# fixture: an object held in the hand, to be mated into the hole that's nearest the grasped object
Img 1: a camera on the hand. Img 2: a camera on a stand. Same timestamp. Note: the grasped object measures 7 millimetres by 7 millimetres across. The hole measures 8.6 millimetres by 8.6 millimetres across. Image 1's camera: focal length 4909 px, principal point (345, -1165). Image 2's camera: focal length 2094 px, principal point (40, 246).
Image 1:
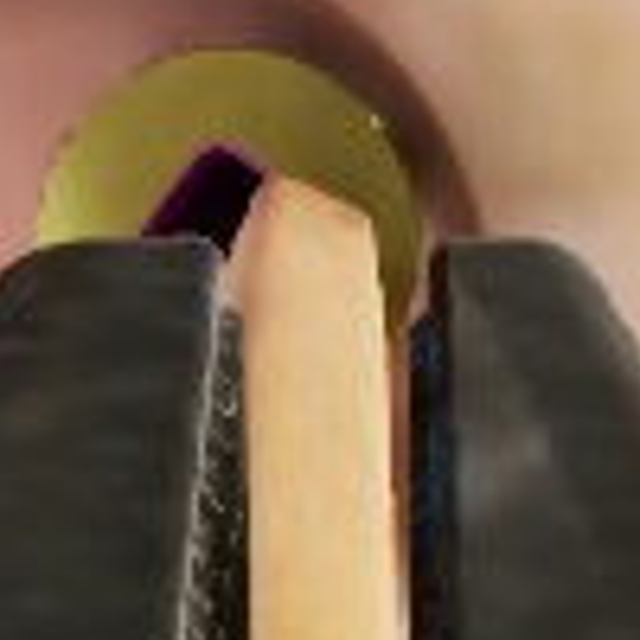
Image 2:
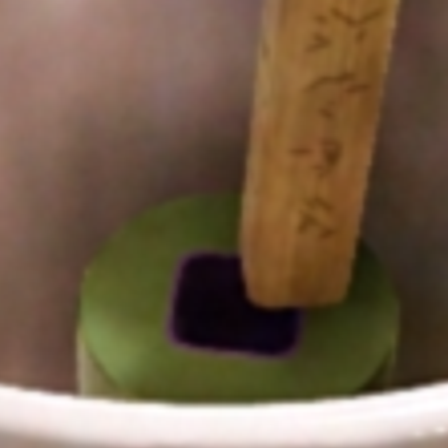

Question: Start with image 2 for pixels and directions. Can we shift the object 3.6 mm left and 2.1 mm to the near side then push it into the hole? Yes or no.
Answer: No. Swing the object's back end 3 deg to the far side, pivoting on its leading end. Roll it 14 deg clockwise, as seen from its back end. Then make that move, and push it straight in.
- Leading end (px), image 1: (298, 249)
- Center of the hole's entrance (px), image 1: (226, 244)
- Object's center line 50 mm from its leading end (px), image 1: (292, 318)
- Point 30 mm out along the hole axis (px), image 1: (218, 239)
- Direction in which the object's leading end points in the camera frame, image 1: [0.00, 0.22, 0.98]
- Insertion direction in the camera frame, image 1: [-0.01, 0.28, 0.96]
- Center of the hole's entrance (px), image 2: (237, 303)
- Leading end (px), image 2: (292, 271)
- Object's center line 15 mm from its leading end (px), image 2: (312, 123)
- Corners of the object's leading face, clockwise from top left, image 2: (235, 235), (334, 229), (350, 308), (248, 314)
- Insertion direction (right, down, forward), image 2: [0.03, 0.68, 0.73]
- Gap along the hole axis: 1.4 mm
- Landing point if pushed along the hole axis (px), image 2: (291, 285)
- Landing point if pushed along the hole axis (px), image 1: (298, 249)
